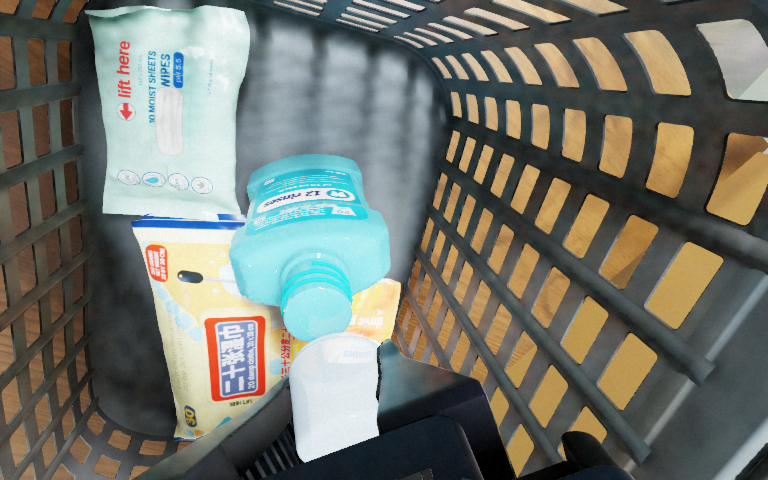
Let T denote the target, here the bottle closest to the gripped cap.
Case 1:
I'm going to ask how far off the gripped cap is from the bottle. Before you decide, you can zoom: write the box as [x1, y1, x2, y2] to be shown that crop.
[240, 240, 460, 460]
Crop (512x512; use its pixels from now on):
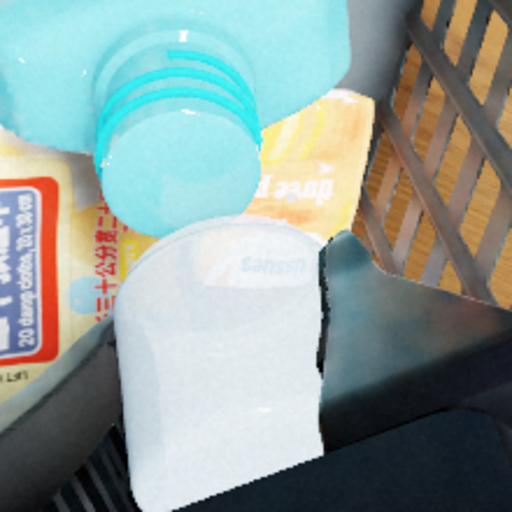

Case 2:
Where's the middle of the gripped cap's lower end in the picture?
[223, 277]

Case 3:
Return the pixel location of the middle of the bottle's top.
[183, 181]

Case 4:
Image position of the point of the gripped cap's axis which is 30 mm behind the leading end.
[256, 463]

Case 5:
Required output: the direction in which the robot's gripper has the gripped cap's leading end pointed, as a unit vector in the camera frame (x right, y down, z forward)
[-0.24, -0.62, 0.75]

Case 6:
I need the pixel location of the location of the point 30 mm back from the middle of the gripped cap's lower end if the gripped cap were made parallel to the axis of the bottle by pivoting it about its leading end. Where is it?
[244, 436]

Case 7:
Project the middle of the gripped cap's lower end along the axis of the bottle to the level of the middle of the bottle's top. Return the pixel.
[216, 221]

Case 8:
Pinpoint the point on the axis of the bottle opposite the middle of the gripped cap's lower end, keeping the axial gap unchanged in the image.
[187, 235]

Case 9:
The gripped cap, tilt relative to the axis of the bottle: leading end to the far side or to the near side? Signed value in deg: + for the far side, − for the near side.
-12.5

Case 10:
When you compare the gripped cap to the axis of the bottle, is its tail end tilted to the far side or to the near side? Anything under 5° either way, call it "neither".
Far side

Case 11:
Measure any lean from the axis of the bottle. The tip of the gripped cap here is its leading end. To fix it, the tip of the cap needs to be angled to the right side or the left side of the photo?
It needs to be angled to the right side.

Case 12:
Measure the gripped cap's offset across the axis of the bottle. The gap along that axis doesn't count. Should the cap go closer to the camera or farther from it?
Closer

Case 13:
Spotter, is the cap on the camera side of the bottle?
No
